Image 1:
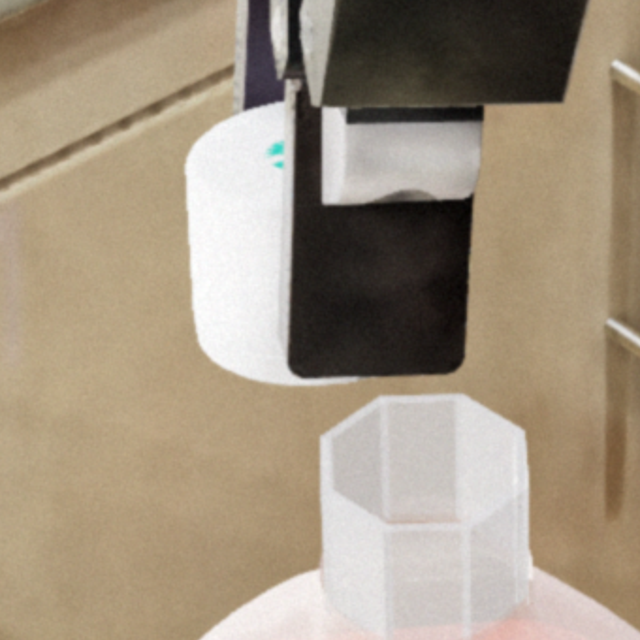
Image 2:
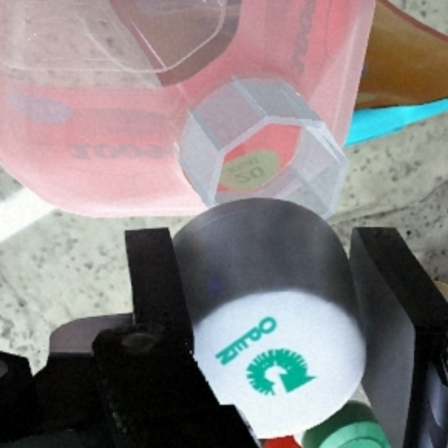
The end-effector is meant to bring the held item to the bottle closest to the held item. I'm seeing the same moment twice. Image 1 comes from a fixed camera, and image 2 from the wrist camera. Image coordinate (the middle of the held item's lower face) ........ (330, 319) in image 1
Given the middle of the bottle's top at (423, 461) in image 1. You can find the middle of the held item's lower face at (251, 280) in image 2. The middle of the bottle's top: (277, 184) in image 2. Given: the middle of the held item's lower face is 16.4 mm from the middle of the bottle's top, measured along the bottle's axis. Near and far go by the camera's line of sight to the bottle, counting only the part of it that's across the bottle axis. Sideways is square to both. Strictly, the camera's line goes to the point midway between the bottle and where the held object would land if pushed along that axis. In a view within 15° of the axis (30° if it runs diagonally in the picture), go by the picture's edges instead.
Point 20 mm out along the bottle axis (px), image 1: (421, 335)
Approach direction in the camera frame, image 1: [-0.01, 0.77, 0.64]
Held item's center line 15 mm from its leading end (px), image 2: (264, 334)
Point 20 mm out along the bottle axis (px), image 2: (318, 236)
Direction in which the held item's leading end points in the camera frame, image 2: [-0.05, -0.53, 0.85]
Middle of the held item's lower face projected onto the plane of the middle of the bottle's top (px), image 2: (222, 235)
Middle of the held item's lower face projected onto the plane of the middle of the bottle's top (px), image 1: (334, 421)
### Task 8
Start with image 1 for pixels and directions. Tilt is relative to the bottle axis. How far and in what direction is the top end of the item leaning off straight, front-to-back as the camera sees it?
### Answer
10° away from the camera
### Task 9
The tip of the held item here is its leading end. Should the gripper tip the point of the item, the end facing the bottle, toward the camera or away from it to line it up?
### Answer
Away from it
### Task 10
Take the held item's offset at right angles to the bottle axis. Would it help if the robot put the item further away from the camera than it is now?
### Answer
No
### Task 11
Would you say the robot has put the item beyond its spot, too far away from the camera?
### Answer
Yes
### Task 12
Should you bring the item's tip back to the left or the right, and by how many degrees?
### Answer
The left, 4°
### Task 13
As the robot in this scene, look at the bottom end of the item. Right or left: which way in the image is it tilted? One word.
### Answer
right
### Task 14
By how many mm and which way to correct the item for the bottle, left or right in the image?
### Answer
10.9 mm right
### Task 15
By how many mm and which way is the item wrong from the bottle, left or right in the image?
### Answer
10.9 mm left
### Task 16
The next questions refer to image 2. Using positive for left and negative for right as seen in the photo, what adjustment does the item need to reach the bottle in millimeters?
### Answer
-13.4 mm
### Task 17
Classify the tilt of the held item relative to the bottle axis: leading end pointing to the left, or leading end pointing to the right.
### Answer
Right
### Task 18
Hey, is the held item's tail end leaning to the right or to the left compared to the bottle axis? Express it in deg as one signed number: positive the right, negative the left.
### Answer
-10
